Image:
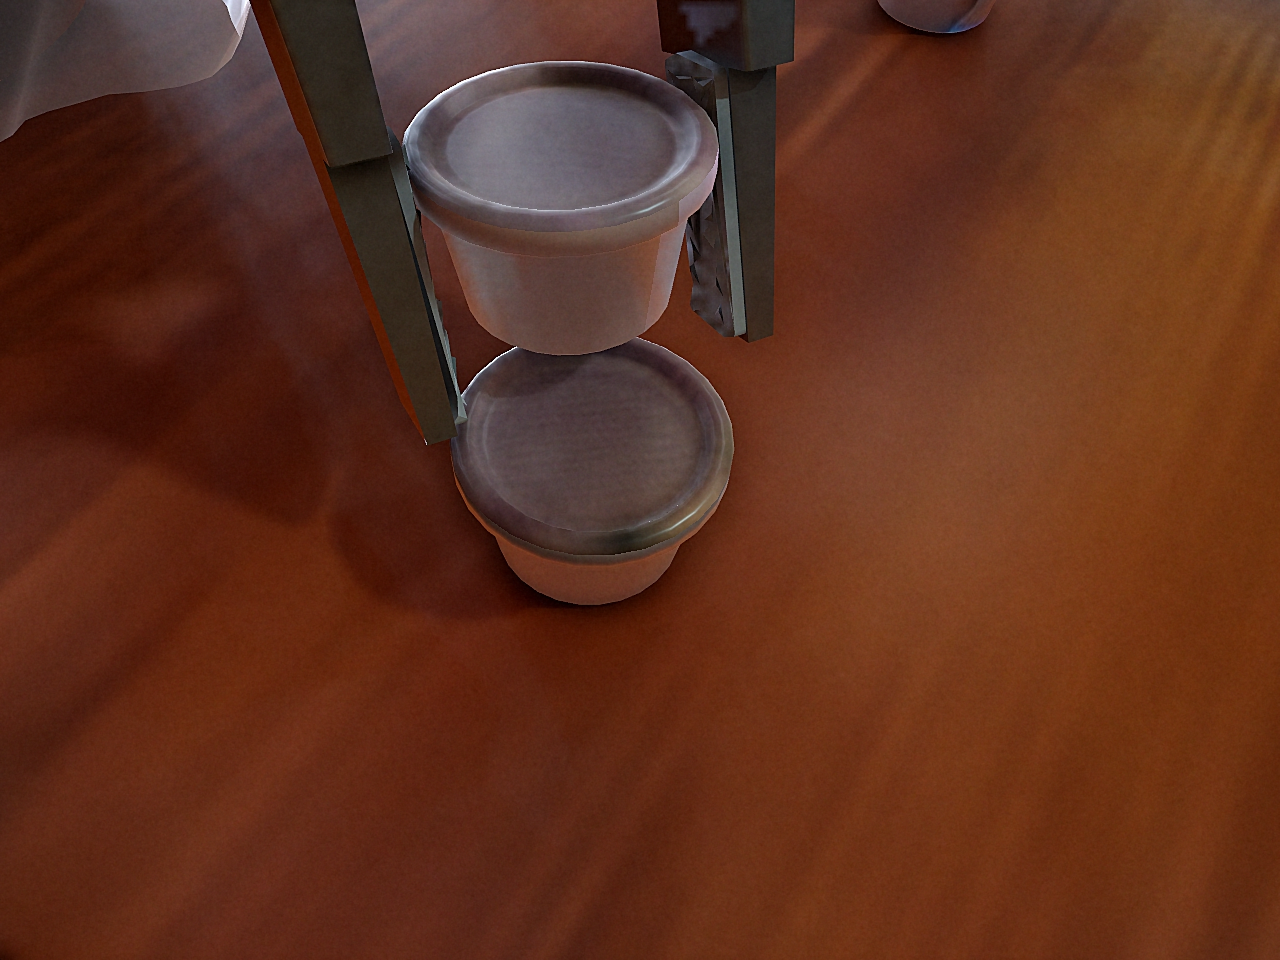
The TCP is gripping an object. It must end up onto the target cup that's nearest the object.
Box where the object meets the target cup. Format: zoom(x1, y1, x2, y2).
zoom(180, 0, 950, 770)
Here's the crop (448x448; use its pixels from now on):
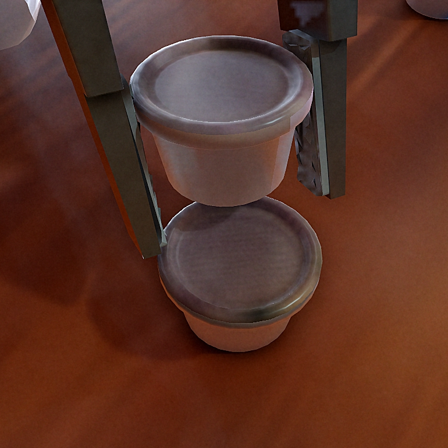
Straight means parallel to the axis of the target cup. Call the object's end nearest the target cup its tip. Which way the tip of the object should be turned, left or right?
It should be turned to the left.
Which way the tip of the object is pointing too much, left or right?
It points too much to the right.
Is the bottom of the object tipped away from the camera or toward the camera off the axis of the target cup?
toward
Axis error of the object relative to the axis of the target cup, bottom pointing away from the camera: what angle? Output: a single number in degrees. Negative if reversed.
-6
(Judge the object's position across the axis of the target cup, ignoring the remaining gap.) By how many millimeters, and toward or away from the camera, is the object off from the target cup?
19 mm away from the camera.
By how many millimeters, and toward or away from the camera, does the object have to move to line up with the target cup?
19 mm toward the camera.
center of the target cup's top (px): (240, 250)
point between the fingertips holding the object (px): (237, 210)
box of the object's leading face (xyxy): [167, 135, 285, 209]
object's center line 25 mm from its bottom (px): (221, 80)
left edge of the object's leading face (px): (166, 170)
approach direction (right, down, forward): [-0.06, 0.58, 0.81]
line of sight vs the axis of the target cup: 38°
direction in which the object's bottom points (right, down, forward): [-0.01, 0.66, 0.75]
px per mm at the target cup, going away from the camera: 3.2
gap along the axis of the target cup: 8 mm
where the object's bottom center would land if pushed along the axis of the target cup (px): (226, 192)
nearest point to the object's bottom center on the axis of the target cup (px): (241, 228)
